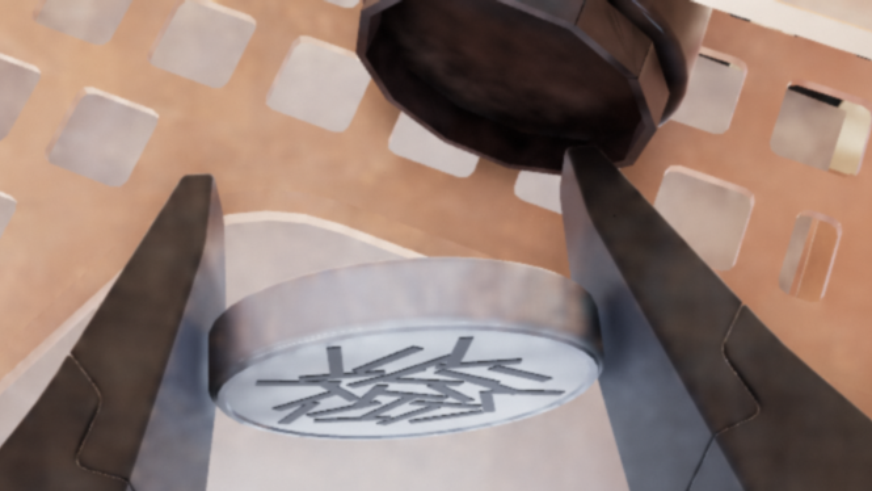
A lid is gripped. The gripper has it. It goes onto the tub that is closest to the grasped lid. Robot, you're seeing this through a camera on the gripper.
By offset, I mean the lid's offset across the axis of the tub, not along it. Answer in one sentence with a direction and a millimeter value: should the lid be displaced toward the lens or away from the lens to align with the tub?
It should be displaced 2.5 mm toward the lens.

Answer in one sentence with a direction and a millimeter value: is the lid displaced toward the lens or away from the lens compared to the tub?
It is displaced 2.5 mm away from the lens.

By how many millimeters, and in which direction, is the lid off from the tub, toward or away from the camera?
2.5 mm away from the camera

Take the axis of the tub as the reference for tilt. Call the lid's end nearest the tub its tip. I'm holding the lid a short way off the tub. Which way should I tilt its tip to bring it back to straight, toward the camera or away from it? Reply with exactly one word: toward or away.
toward

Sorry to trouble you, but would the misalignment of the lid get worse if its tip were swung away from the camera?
Yes

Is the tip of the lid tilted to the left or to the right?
The tip is tilted to the left.

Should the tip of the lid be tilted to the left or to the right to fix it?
The tip should be tilted to the right.
